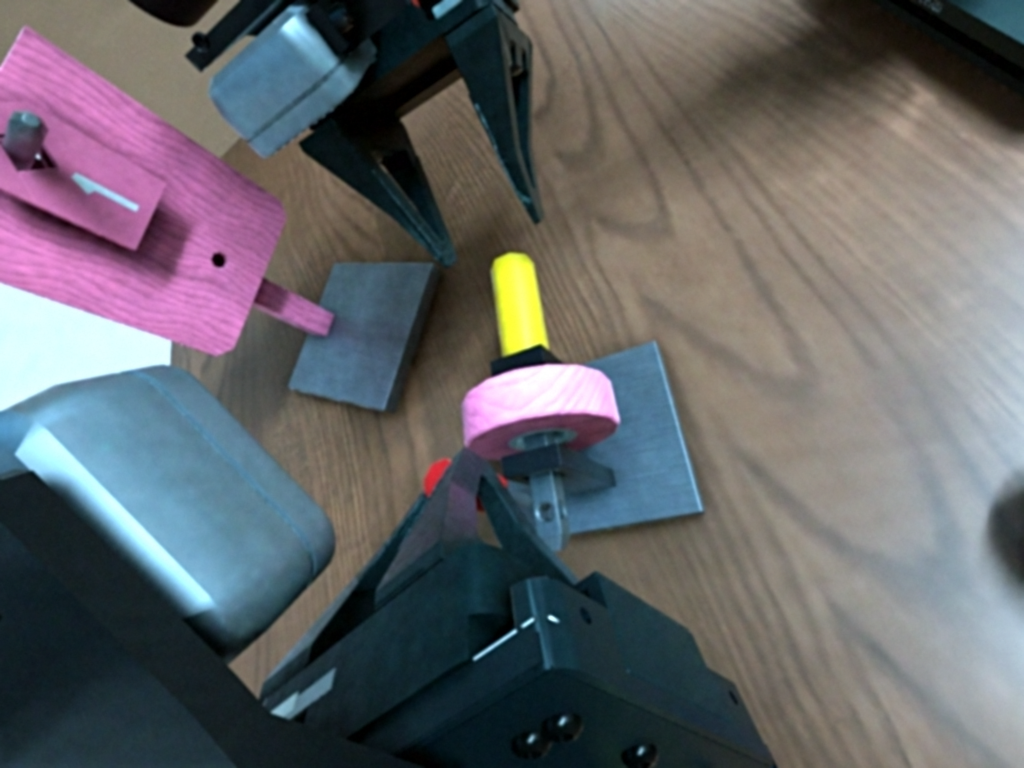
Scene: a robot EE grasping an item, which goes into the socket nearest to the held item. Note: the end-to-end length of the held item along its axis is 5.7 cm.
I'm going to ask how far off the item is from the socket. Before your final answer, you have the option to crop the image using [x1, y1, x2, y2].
[480, 440, 580, 540]
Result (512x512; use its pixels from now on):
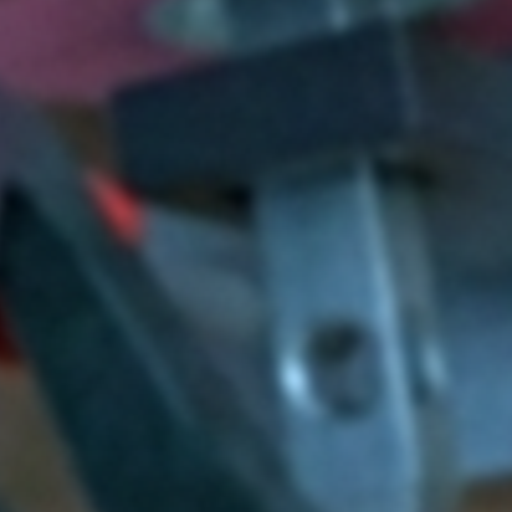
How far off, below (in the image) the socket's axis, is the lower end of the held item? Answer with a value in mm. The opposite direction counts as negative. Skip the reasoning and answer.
-3
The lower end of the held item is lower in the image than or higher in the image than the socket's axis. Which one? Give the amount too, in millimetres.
higher, 3 mm
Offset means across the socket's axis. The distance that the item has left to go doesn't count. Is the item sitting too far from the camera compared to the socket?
Yes
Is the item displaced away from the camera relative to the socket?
Yes
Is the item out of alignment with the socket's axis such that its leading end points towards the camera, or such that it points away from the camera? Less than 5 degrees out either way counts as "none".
towards
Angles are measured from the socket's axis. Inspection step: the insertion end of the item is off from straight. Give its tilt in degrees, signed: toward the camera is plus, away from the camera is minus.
8°
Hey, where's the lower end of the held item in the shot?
x=266, y=320
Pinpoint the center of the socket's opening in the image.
x=335, y=367
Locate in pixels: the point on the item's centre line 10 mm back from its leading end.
x=197, y=304
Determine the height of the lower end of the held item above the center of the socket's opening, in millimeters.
2 mm
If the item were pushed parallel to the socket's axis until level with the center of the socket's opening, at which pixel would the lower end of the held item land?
x=277, y=322
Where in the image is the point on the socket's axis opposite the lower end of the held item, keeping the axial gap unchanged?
x=324, y=366
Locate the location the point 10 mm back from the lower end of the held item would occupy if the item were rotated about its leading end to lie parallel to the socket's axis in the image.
x=212, y=310
